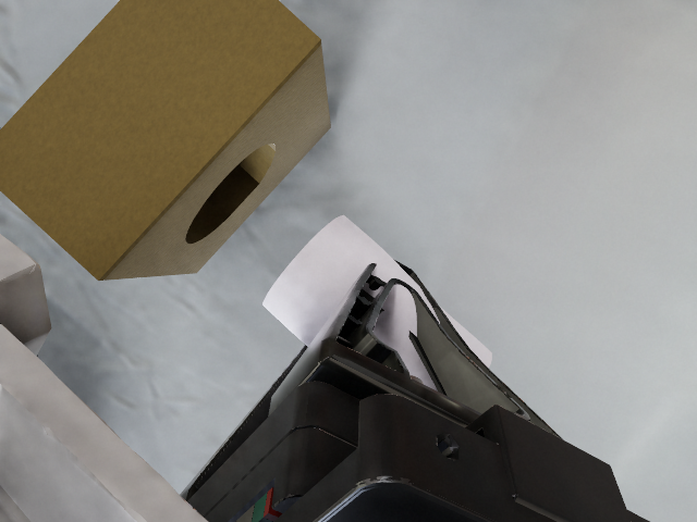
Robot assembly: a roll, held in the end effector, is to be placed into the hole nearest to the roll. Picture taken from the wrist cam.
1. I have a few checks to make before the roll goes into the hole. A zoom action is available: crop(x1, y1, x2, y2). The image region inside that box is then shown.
crop(110, 60, 480, 430)
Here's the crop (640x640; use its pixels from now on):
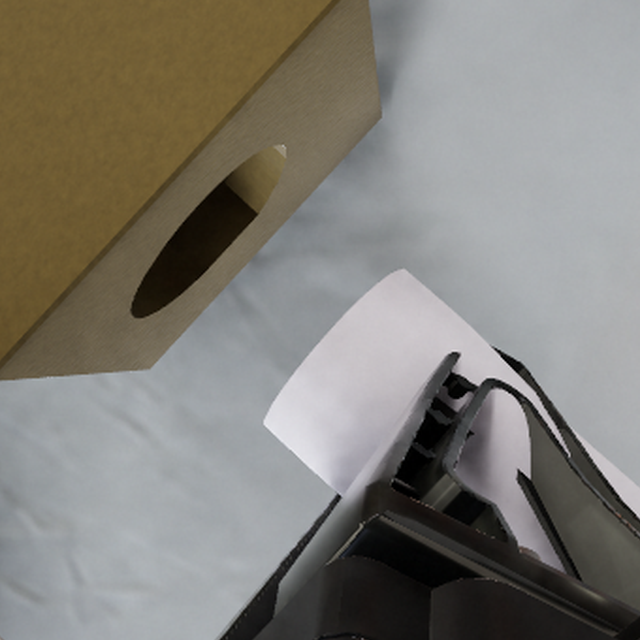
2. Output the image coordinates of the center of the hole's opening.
(210, 233)
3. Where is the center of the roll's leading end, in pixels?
(335, 348)
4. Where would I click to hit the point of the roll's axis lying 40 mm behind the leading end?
(512, 511)
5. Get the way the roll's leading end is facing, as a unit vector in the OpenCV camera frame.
[-0.74, -0.67, 0.08]
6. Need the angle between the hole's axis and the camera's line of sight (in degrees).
77.9°
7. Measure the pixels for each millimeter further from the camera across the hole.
1.3
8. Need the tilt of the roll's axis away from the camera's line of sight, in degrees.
82.1°
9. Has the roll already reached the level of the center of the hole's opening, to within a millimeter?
no
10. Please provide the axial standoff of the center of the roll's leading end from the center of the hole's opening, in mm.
27.8 mm
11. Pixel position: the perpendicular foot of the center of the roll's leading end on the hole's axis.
(334, 348)
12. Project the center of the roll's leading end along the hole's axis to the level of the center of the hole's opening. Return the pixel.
(213, 236)
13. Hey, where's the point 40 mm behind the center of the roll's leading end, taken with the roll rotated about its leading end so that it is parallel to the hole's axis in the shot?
(510, 509)
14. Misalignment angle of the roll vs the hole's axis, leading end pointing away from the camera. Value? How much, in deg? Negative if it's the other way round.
4.9
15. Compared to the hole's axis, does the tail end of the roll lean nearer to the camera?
yes
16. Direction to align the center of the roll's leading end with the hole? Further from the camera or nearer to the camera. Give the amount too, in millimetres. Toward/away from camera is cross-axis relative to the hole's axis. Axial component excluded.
nearer, 3.2 mm
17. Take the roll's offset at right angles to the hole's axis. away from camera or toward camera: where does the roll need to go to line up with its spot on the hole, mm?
toward camera, 3.2 mm
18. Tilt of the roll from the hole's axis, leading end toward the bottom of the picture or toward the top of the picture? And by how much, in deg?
0.0°
